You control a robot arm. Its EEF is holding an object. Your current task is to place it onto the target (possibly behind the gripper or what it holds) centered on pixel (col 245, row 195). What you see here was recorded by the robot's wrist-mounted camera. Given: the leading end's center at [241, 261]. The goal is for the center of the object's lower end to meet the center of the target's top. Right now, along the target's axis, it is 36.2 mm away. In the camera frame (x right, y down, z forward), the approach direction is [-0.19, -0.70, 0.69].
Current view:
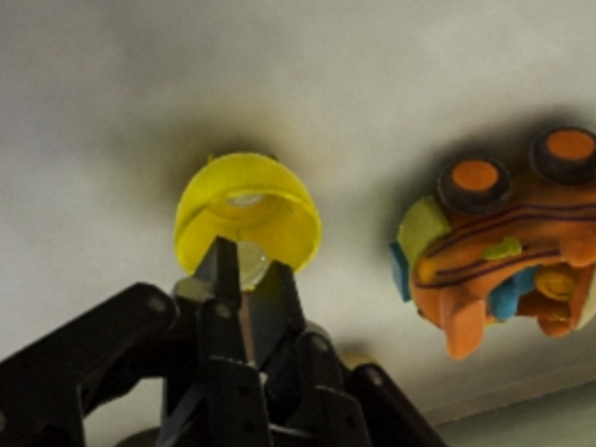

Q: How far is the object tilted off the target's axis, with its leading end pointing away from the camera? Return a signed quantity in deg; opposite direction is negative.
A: 15
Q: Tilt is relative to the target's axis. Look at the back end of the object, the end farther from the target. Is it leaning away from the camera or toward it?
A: Toward it
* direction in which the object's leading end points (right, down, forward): [-0.16, -0.50, 0.85]
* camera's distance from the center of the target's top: 21.0 cm
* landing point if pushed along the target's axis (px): [230, 197]
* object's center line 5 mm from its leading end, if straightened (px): [243, 272]
